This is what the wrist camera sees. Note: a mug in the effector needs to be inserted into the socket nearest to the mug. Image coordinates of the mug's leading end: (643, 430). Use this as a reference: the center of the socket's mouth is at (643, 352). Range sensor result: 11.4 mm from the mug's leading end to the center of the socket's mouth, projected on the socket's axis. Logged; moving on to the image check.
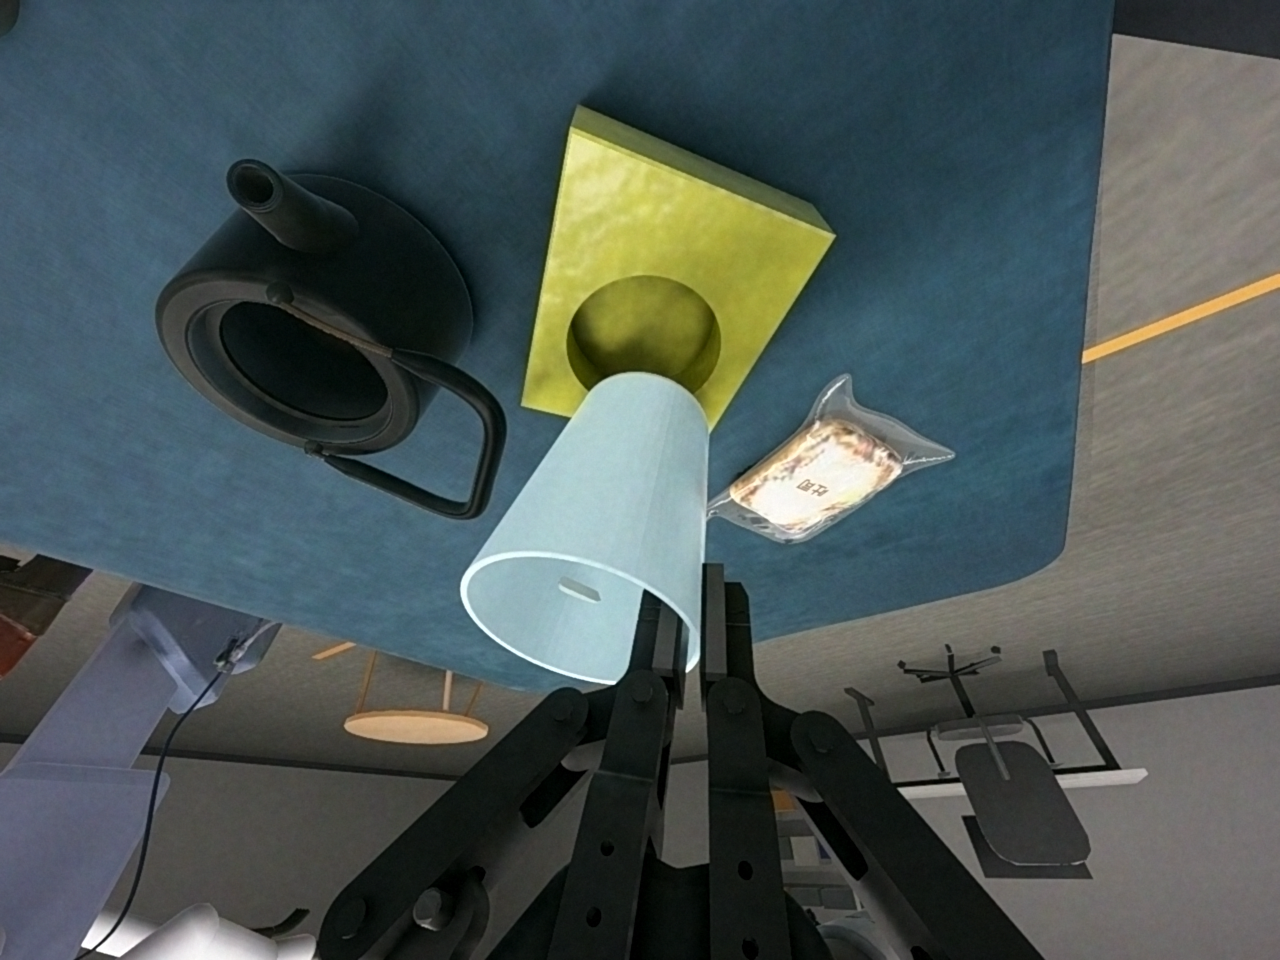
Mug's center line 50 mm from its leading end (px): (619, 504)
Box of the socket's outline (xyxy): [566, 275, 721, 410]
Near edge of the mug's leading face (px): (642, 371)
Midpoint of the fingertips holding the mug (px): (696, 597)
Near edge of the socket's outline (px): (640, 275)
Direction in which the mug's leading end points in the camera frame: [0.20, -0.67, 0.71]
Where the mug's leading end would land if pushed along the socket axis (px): (643, 414)
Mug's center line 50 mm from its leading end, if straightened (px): (647, 515)
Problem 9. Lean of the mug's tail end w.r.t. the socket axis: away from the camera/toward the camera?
Toward
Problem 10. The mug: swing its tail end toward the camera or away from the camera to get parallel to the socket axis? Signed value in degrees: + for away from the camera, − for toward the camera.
7
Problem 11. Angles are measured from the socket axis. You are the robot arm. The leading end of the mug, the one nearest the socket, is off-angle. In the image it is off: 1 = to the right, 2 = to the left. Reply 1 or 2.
1
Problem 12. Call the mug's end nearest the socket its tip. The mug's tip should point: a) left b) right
a
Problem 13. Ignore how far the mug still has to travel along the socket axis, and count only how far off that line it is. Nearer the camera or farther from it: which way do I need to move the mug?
Nearer the camera.
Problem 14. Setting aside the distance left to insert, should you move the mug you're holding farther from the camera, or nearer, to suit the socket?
Nearer
